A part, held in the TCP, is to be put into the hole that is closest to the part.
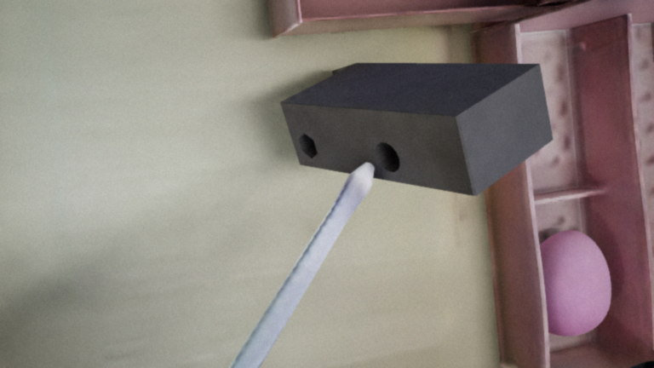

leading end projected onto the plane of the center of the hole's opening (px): (370, 165)

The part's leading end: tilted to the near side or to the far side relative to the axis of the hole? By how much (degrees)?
far side, 7 deg

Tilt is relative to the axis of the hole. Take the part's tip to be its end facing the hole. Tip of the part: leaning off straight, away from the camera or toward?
Away
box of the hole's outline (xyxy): [375, 142, 399, 172]
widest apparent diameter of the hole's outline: 33 px
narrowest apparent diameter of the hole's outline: 19 px
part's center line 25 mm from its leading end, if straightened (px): (315, 199)

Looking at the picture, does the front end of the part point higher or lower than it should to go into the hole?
higher

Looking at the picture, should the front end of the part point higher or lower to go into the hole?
lower
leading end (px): (369, 166)
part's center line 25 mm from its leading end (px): (337, 217)

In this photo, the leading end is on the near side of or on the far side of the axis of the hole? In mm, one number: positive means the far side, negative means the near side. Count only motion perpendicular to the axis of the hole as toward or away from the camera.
11

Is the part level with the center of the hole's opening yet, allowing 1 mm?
yes
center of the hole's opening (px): (387, 157)
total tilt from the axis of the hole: 21 deg
